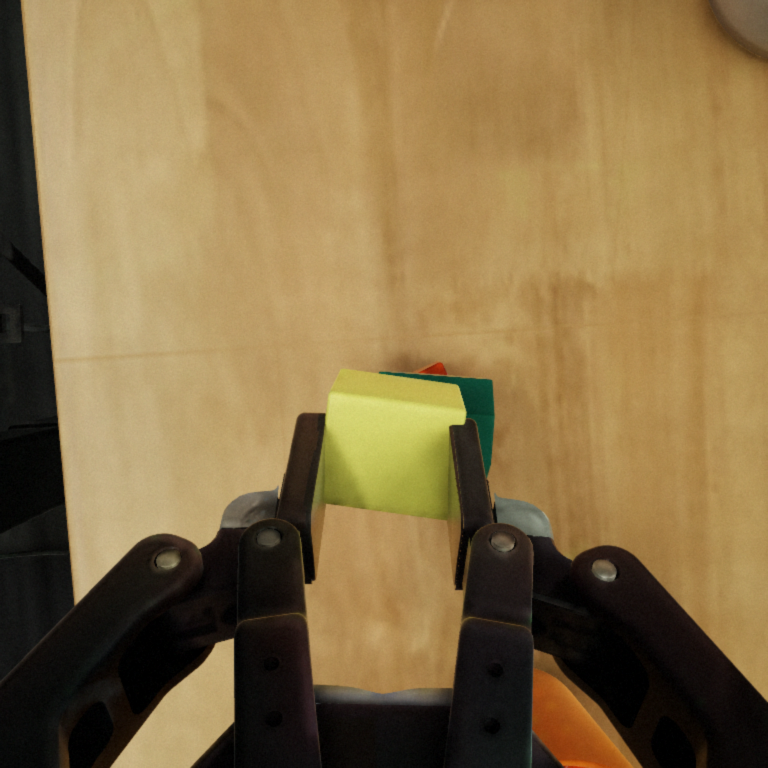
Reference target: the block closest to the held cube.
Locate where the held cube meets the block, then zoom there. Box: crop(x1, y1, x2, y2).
crop(240, 240, 570, 570)
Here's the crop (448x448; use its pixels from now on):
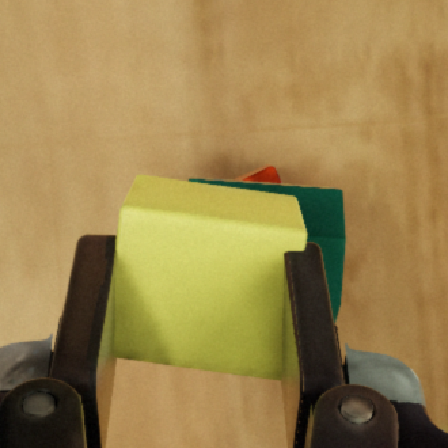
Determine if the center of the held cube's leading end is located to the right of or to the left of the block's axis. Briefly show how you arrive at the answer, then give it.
Leading end at [206, 255], block at [262, 267]
Gap along the axis ≈ 20.9 mm
Pushed straight on, it lands at [207, 245]
Its miss has a component of 55.3 px left
Scale that way ≈ 4.3 px/mm
Offset = 55.3 / 4.3 = 12.9 mm
=> Left
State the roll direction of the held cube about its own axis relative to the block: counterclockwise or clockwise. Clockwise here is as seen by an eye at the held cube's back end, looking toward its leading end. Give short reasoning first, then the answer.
Across its leading end, its midline runs from [126, 244] to [286, 266]
Matched to the block, that would run from [126, 248] to [287, 262]
So it's rolled about 3° clockwise
=> Clockwise
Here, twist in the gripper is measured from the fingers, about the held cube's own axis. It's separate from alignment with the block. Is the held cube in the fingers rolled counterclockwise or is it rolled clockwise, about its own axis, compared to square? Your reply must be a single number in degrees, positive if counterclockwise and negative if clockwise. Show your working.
Across its leading end, its midline runs from [126, 244] to [286, 266]
Square in the fingers, that would run from [126, 253] to [287, 257]
So it's rolled about 7° clockwise
=> -7
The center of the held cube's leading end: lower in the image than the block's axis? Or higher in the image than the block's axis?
Higher
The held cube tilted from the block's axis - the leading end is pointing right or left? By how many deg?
0°
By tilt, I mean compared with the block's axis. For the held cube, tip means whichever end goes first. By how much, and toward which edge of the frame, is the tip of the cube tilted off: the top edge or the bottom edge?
2° toward the top edge
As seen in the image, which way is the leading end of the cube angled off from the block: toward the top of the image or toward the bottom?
top
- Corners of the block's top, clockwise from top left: [184, 224], [347, 237], [341, 309], [178, 296]
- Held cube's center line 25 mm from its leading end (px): [206, 274]
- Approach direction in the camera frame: [0.02, -0.05, 1.00]
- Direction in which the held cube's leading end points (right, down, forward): [0.01, -0.08, 1.00]
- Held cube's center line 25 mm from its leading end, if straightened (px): [205, 270]
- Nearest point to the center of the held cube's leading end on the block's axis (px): [268, 279]
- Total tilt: 2°
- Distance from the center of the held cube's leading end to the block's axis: 13.8 mm
